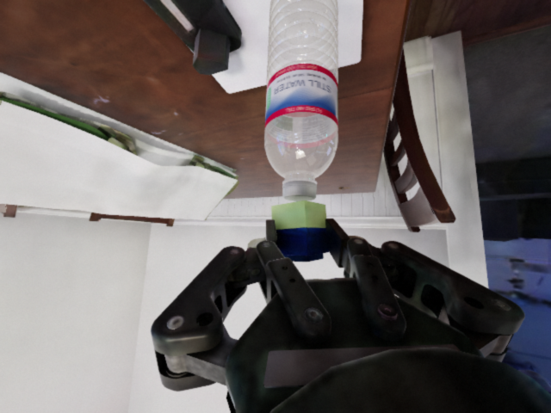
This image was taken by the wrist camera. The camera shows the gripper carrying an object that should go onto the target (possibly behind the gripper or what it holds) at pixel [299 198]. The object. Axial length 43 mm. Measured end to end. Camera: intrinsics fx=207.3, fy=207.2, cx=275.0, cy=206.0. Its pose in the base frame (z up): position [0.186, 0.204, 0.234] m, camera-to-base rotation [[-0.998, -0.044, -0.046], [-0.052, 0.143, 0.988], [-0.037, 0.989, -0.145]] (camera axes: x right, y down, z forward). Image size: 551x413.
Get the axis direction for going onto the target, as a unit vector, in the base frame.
[0.00, 0.00, -1.00]
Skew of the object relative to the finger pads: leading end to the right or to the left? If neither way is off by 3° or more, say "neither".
neither
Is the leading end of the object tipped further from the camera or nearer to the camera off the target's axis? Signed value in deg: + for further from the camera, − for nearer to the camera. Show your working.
If it were straight, the object would be seen about 81° from end-on
It's seen about 81° from end-on
Its tail end leans 81 - 81 = 0°
So: 0
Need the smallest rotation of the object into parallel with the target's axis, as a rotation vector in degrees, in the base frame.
[-1, 4, 0]
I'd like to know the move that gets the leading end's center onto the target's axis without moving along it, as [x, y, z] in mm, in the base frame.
[-1.2, 4.6, 0.0]
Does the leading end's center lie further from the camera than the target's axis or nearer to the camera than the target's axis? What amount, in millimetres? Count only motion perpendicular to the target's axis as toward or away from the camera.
Hard to tell from this view: probably between 21.0 mm nearer and 2.0 mm nearer. I'd look again from closer, or from another side.
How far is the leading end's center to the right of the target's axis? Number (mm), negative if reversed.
-0.4
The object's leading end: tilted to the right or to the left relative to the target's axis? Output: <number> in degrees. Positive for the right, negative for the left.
-4
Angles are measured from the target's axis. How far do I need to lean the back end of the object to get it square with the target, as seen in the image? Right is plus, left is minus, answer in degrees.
-4°
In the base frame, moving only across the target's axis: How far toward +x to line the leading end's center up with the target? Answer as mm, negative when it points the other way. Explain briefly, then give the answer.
Move to the right ≈ 0.4 mm, along [-0.99, -0.16, 0.00]
Move further from the camera ≈ 4.7 mm, along [-0.16, 0.99, 0.00]
x: 0.4 × -0.99 + 4.7 × -0.16 = -1.1 mm
So: -1.1
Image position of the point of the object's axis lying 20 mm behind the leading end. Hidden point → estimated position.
(300, 229)
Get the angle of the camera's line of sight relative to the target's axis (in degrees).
79
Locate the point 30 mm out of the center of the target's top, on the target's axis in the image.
(298, 234)
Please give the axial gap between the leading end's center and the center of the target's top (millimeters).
6.2
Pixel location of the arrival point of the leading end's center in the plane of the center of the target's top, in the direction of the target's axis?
(298, 197)
